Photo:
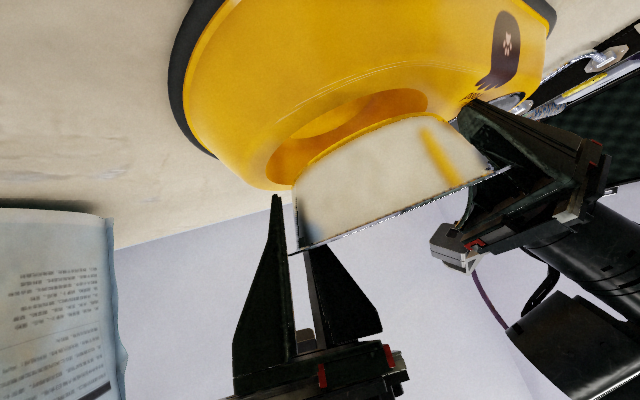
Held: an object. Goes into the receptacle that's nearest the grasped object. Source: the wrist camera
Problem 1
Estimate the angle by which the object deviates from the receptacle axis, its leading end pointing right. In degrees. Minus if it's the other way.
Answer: 0
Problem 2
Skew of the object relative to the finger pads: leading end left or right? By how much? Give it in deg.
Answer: 13° left
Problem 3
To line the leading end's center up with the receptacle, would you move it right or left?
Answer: Left
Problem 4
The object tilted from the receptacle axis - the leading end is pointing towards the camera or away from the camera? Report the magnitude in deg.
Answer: 0°
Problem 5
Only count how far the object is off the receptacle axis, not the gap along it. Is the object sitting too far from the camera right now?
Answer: No
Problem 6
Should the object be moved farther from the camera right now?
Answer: Yes
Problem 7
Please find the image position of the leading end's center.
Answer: (359, 157)
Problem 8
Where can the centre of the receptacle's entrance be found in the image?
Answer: (344, 150)
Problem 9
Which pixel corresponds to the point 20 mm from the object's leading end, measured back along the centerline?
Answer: (371, 184)
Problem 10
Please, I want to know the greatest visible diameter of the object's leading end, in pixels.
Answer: 154
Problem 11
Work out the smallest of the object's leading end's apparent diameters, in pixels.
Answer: 41
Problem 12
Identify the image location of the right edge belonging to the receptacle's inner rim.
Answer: (426, 110)
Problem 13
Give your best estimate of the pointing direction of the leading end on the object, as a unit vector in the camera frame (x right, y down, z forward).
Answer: [-0.37, -0.91, 0.16]
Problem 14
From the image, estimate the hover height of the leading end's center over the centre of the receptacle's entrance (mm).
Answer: 15.7
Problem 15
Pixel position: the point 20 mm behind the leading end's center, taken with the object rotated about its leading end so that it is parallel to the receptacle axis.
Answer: (371, 184)
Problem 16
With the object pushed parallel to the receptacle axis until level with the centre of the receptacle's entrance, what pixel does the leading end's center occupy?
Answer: (350, 137)
